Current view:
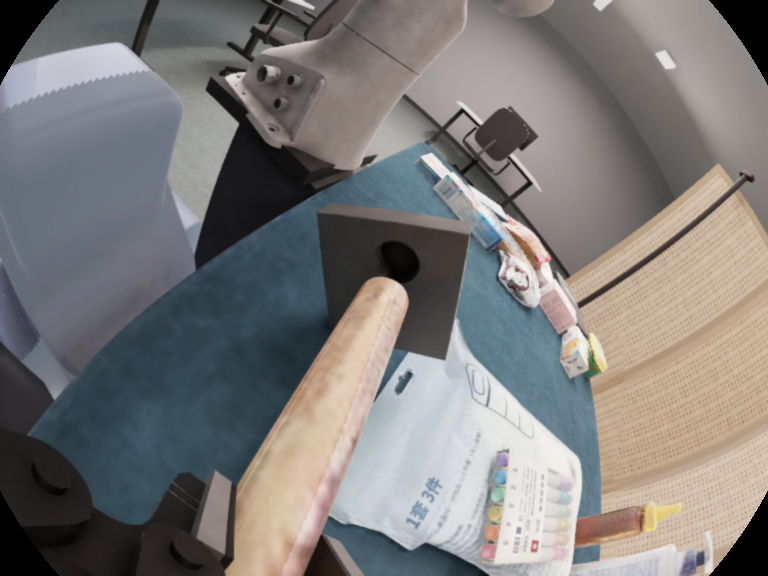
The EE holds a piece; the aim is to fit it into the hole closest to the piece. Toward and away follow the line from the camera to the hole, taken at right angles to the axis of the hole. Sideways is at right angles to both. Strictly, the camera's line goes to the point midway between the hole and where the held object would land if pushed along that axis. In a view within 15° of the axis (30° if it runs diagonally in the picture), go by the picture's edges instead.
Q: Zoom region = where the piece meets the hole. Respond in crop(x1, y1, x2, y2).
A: crop(250, 180, 510, 440)
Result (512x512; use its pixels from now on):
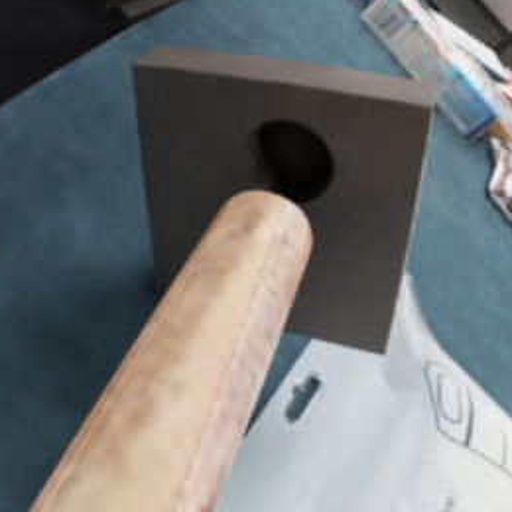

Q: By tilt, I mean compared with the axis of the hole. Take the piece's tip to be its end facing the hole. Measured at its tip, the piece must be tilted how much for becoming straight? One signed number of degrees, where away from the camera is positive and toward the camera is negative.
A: -5°

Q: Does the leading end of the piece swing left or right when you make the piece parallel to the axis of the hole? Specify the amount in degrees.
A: Right, 2°

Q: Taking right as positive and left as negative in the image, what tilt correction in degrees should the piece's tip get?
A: 2°

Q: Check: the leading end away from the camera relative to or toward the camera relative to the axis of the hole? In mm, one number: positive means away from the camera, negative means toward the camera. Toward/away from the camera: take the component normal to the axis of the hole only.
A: 5.2

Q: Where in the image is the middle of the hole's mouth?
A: (287, 163)

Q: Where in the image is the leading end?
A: (265, 230)

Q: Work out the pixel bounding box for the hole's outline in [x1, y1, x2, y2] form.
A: [243, 119, 333, 203]

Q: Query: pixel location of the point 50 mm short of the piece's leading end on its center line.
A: (199, 363)

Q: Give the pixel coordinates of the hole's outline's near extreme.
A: (308, 127)

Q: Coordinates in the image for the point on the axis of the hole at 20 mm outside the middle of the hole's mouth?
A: (264, 199)

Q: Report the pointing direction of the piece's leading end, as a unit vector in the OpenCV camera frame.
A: [0.26, -0.49, 0.83]

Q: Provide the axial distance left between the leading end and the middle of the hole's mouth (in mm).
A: 24.0 mm

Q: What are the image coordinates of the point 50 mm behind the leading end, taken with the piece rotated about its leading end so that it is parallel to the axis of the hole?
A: (182, 370)

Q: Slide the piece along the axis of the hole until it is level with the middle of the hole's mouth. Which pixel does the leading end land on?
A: (293, 183)
